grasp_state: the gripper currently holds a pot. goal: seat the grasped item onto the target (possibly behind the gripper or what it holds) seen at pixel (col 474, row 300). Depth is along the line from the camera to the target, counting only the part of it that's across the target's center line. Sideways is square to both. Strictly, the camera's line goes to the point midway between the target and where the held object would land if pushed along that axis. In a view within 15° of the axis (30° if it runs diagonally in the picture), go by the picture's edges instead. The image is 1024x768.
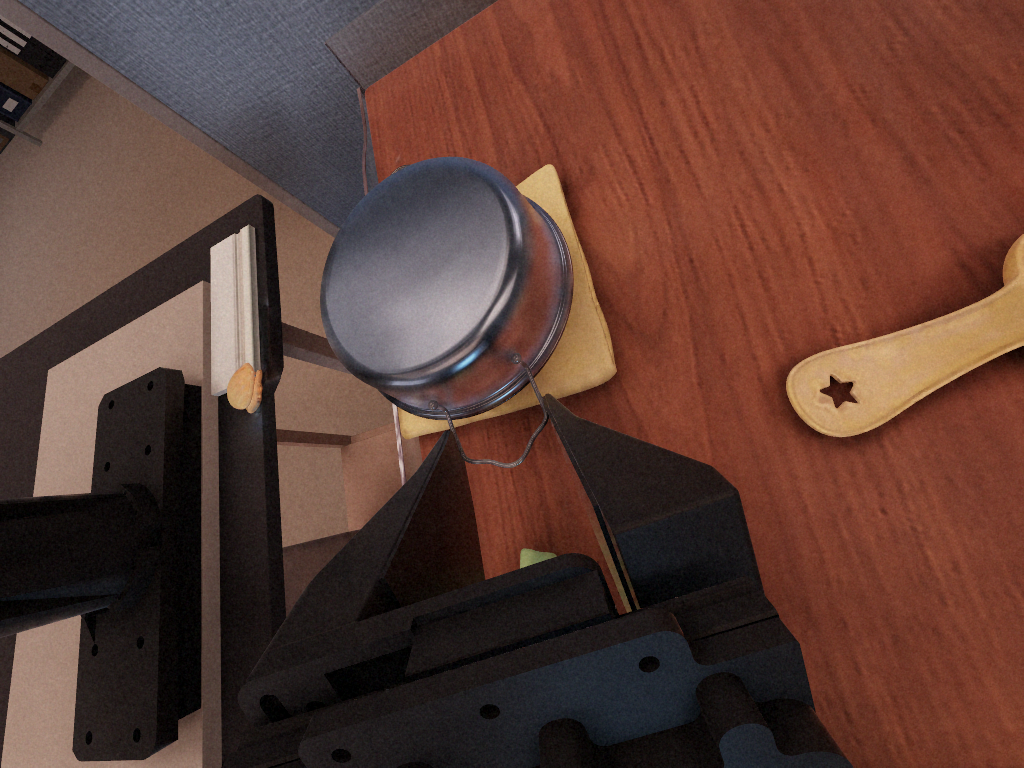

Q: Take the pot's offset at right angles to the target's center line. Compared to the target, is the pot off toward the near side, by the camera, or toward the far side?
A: Toward the near side, 6.3 mm.

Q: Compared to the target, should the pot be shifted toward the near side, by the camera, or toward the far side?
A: Toward the far side, 6.3 mm.

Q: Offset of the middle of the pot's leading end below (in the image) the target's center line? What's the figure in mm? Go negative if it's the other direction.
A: 4.9

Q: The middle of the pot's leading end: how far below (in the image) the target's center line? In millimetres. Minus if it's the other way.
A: 4.9

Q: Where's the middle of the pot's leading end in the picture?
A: (455, 299)

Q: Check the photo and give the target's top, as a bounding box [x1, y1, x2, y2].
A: [373, 162, 615, 436]

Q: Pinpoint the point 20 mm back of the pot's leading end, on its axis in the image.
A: (427, 278)

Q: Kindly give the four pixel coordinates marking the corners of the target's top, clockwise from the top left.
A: (373, 251), (552, 162), (615, 369), (398, 436)

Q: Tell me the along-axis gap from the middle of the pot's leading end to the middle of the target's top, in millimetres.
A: 19.7 mm

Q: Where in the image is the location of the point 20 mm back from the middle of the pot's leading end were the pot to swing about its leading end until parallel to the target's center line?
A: (427, 279)

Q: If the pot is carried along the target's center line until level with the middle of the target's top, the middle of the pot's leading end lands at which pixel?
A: (477, 316)
